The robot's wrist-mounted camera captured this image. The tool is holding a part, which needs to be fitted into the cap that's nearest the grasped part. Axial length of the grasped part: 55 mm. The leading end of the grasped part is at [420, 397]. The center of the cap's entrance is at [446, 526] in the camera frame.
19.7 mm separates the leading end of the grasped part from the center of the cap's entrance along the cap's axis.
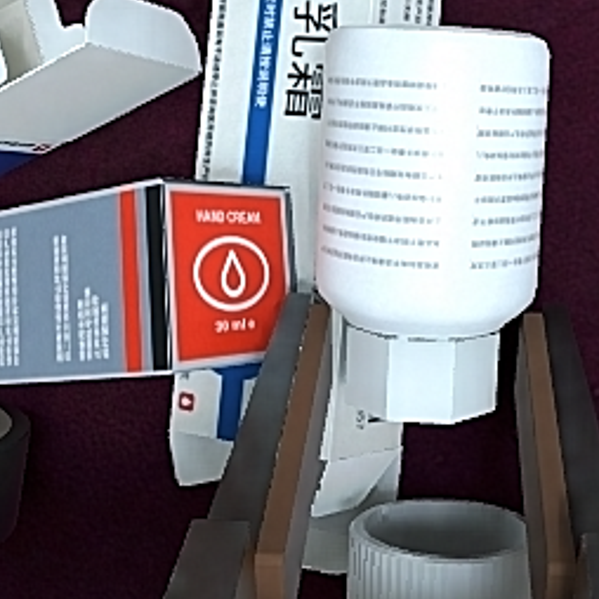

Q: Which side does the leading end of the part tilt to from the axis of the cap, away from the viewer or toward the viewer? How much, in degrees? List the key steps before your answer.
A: If it were straight, the part would be seen about 79° from end-on
It's seen about 72° from end-on
Its back end leans 79 - 72 = 7° toward the viewer, so its leading end points away from the viewer
=> Away, 7 deg
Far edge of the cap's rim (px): [446, 501]
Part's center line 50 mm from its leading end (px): [437, 67]
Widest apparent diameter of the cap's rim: 166 px
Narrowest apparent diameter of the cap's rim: 54 px
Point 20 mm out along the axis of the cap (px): [452, 394]
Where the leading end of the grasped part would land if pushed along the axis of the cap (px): [414, 529]
